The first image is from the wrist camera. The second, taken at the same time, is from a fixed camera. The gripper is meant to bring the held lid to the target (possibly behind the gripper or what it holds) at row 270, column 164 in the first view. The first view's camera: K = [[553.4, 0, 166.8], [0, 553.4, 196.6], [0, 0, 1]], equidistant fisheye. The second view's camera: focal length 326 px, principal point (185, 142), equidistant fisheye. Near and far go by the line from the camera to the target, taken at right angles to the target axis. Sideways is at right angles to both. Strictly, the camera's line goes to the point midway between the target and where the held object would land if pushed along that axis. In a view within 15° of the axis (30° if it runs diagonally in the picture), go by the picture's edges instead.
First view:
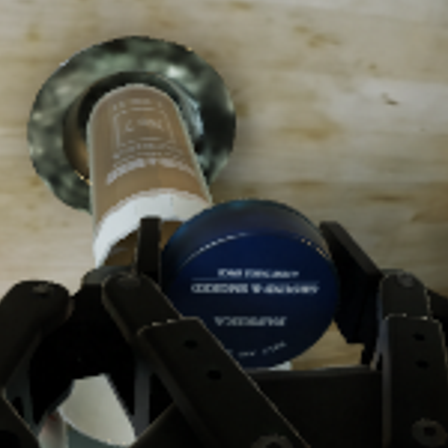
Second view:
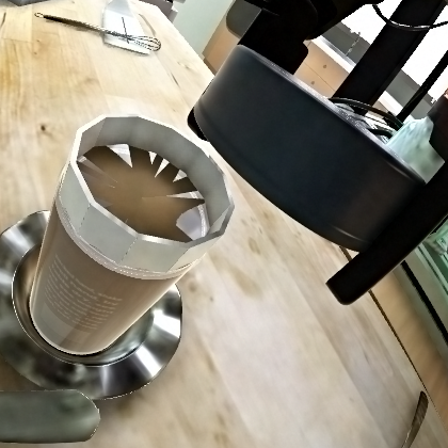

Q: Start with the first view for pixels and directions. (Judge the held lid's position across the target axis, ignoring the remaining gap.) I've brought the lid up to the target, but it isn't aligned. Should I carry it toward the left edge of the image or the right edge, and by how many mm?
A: The left edge, 23.5 mm

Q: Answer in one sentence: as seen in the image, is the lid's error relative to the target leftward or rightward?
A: Its error is rightward.

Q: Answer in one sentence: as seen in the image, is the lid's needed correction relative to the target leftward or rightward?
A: Its needed correction is leftward.

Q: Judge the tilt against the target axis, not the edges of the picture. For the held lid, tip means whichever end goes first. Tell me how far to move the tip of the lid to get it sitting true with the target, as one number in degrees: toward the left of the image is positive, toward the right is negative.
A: 5°

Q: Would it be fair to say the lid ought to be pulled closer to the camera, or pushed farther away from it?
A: pushed

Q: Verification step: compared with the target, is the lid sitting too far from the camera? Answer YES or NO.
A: NO

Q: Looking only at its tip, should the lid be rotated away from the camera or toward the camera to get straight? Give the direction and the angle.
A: Toward the camera, 9°

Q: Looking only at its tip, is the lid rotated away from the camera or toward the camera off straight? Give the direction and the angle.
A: Away from the camera, 9°

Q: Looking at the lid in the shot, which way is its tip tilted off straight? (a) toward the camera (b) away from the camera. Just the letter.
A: b
